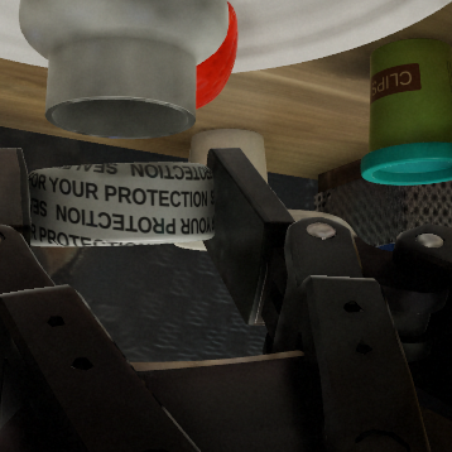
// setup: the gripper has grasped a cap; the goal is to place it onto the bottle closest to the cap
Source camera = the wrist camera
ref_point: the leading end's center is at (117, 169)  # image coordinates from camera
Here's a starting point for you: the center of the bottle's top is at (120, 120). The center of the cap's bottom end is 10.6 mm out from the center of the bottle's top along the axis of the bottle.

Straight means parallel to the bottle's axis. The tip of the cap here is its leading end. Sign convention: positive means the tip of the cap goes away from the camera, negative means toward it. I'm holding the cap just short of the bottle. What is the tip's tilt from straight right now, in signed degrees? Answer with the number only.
-8.8
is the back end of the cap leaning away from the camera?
yes
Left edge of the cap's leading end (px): (24, 172)
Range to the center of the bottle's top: 17.2 cm
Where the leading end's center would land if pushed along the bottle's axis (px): (120, 120)
